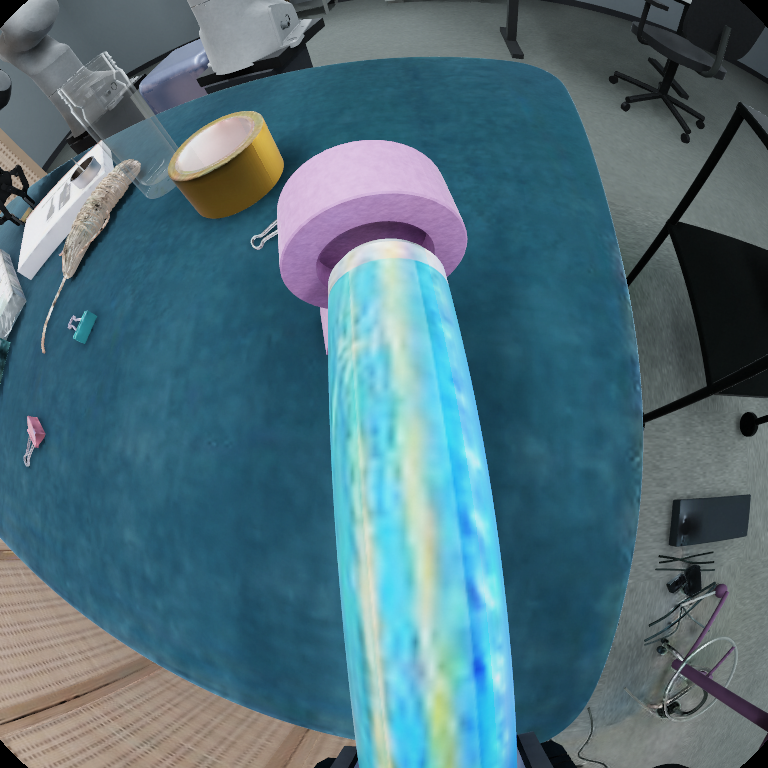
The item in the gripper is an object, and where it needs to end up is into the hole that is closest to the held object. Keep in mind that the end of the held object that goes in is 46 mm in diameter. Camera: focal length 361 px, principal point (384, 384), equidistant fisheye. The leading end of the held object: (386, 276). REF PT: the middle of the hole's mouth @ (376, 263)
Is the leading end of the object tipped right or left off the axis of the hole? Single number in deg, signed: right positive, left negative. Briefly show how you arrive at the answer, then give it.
Leading end at (386, 276)
50 mm back along its center line: (400, 388)
If it were straight, that would be at (414, 394)
The difference has a component of 12.9 px left
At about 2.98 px/mm, that's 12.9 / 2.98 = 4.3 mm
Its back end leans asin(4.3 / 50) = 5° that way, so its leading end points right
Answer: 5

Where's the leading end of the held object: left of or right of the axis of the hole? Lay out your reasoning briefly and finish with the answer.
Leading end at (386, 276), hole at (376, 263)
Gap along the axis ≈ 9.3 mm
Pushed straight in, it lands at (381, 258)
Its miss has a component of 6.6 px right
Scale that way ≈ 2.42 px/mm
Offset = 6.6 / 2.42 = 2.7 mm
Answer: right

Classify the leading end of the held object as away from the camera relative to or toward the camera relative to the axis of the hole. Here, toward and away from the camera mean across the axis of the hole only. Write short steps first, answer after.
Leading end at (386, 276), hole at (376, 263)
Gap along the axis ≈ 9.3 mm
Pushed straight in, it lands at (381, 258)
Its miss has a component of 3.5 px toward the camera
Scale that way ≈ 1.42 px/mm
Offset = 3.5 / 1.42 = 2.5 mm
Answer: toward

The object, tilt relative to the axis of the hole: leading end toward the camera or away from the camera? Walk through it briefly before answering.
If it were straight, the object would be seen about 56° from end-on
It's seen about 47° from end-on
Its back end leans 56 - 47 = 9° toward the camera, so its leading end points away from the camera
Answer: away
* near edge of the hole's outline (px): (365, 223)
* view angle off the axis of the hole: 54°
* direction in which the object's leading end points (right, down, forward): [-0.09, -0.89, 0.45]
